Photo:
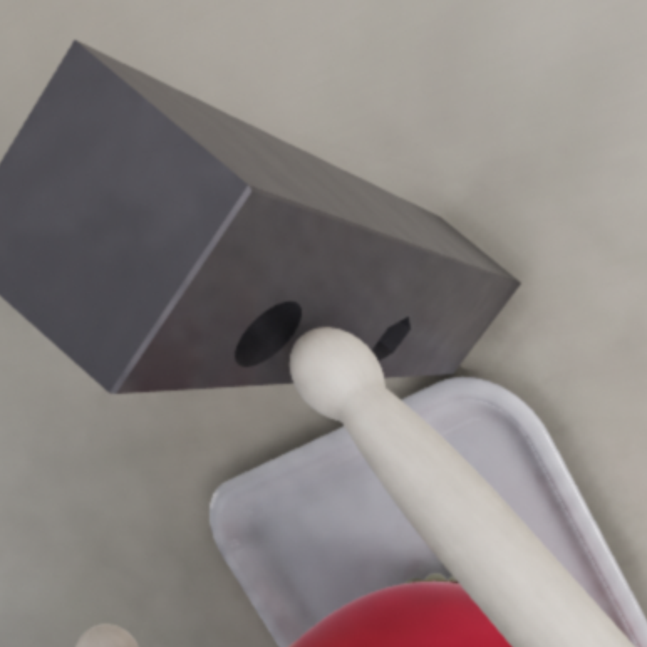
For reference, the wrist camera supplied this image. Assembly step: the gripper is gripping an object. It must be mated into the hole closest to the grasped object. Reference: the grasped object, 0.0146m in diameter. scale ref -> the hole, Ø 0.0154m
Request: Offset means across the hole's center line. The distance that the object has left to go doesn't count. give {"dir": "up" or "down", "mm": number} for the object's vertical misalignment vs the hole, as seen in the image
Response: {"dir": "up", "mm": 4}
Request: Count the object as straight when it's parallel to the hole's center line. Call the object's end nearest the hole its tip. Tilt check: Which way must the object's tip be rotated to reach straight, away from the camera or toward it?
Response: The tip must be rotated 10.7° toward the camera.
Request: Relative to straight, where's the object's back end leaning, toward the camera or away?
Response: It's leaning toward the camera.
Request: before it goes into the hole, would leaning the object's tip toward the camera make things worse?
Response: no
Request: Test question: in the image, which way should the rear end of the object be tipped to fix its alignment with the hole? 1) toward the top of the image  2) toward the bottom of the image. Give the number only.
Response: 1
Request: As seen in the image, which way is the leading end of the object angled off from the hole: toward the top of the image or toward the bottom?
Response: top
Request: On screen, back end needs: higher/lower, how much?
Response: Higher, 7.5°
